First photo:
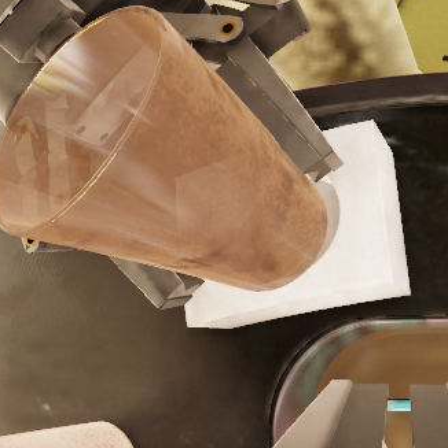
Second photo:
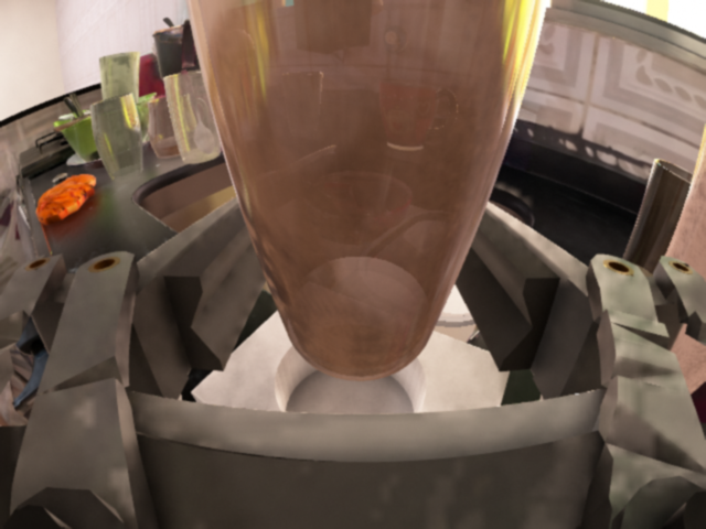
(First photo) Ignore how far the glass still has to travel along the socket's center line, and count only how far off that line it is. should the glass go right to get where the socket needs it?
no

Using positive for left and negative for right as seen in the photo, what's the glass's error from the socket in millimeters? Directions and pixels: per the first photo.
-6 mm

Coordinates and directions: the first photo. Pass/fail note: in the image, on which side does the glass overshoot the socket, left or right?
Right

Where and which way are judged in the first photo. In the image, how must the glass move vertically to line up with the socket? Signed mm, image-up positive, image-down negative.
+12 mm

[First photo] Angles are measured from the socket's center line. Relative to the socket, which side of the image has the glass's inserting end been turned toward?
Right

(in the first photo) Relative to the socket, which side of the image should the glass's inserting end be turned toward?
Left

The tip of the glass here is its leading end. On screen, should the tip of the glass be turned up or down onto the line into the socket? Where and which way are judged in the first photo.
up

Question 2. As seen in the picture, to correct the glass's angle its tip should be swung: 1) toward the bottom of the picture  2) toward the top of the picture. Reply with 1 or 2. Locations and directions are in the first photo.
2
